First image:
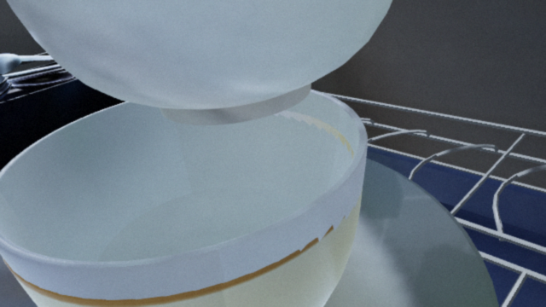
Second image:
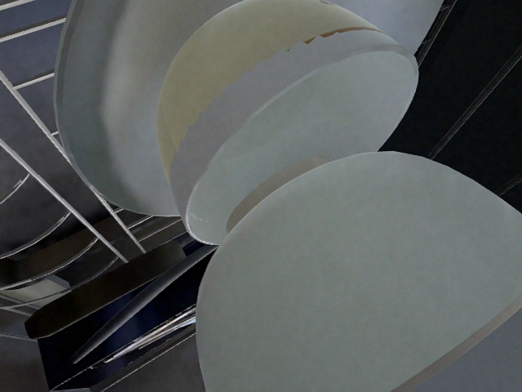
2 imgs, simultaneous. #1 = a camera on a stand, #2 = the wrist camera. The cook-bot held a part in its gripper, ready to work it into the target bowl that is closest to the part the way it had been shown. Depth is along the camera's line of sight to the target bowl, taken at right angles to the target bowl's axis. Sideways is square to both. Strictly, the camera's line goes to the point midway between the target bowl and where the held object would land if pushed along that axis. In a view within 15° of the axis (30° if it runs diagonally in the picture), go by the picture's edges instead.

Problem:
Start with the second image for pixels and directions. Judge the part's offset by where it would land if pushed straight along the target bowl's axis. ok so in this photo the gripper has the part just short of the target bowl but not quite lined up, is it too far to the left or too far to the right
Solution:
too far to the left
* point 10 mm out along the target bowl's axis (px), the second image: (319, 182)
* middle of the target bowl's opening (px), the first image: (184, 144)
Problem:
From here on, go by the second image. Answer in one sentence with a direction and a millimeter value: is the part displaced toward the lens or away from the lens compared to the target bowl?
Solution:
It is displaced 12.4 mm toward the lens.
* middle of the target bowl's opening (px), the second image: (305, 164)
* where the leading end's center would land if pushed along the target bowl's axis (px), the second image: (267, 179)
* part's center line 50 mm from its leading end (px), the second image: (361, 314)
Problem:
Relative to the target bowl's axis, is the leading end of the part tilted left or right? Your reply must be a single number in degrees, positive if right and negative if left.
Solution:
0.4
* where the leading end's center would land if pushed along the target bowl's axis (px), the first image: (241, 124)
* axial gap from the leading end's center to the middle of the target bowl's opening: 10.4 mm
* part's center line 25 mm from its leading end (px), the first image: (222, 16)
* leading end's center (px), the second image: (281, 199)
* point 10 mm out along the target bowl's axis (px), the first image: (177, 115)
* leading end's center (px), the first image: (235, 95)
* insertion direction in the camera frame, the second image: [-0.53, -0.77, 0.37]
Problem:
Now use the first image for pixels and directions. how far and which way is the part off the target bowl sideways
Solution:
19.4 mm right
